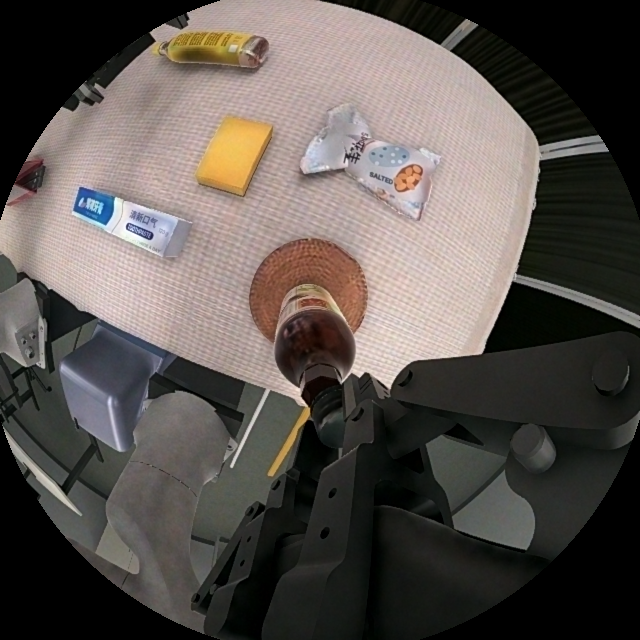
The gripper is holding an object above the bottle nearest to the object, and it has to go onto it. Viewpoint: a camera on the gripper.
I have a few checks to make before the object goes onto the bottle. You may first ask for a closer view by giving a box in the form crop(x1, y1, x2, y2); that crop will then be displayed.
crop(260, 340, 370, 450)
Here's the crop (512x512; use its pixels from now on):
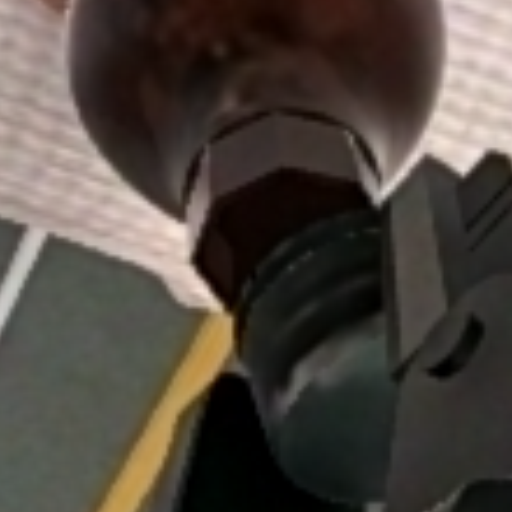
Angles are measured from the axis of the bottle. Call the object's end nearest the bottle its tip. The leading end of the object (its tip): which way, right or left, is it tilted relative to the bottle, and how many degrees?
Left, 7°
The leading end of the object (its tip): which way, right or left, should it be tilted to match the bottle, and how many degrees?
Right, 7°
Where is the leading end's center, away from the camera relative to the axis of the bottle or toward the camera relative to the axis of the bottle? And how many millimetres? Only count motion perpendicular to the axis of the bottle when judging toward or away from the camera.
5.2 mm away
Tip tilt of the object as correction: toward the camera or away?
As correction, the tip should be tilted 4° away from the camera.
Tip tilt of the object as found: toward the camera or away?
As found, the tip is tilted 4° toward the camera.
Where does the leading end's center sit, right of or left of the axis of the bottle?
right
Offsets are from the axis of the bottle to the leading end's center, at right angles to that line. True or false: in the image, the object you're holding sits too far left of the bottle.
False
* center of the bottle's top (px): x=293, y=252
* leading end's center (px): x=361, y=310
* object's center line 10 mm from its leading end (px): x=388, y=370
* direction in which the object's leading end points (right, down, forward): [-0.23, -0.35, 0.91]
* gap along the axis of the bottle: 6.7 mm
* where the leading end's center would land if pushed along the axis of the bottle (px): x=352, y=275
